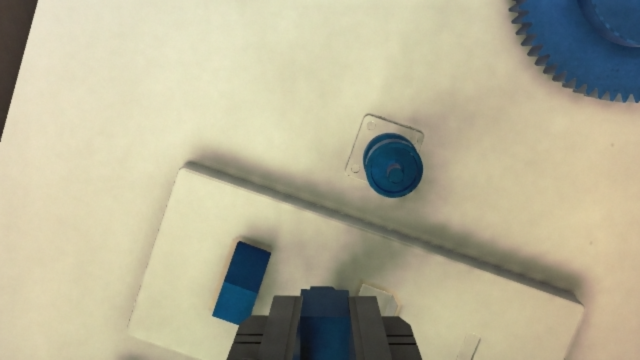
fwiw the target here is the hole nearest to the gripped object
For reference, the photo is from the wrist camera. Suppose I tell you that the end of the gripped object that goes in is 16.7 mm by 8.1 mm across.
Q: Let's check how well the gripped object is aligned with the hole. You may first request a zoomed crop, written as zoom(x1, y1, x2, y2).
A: zoom(160, 90, 430, 360)
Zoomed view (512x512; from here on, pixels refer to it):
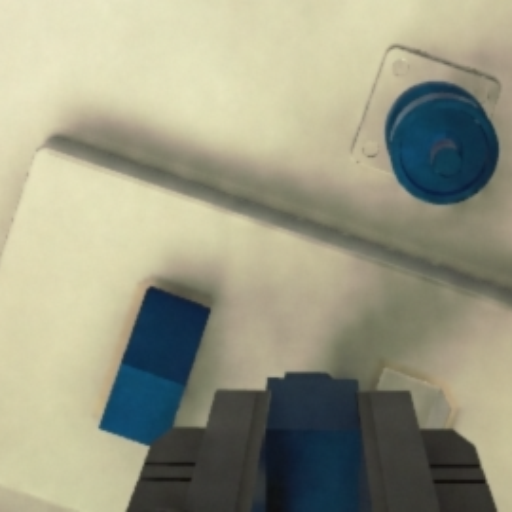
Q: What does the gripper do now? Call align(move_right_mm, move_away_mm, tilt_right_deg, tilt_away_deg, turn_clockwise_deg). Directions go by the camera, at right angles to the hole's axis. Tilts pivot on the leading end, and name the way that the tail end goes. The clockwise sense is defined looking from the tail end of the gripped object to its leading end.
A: align(11.7, 5.5, -1, 0, 19)
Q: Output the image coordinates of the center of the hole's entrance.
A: (397,442)
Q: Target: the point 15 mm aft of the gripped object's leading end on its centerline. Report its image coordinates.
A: (313,475)
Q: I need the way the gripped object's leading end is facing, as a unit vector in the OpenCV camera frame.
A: [0.01, -0.19, 0.98]
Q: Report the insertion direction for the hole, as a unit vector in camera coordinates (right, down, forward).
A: [0.02, -0.18, 0.98]
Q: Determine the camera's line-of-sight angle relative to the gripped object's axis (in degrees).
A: 22
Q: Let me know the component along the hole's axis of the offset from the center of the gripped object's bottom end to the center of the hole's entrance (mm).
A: 6.5
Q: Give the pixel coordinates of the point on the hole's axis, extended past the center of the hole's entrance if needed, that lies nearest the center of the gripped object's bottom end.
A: (400,461)
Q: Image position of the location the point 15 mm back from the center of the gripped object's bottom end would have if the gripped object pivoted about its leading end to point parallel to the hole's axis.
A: (312,474)
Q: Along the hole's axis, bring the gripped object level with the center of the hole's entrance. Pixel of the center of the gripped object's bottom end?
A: (313,411)
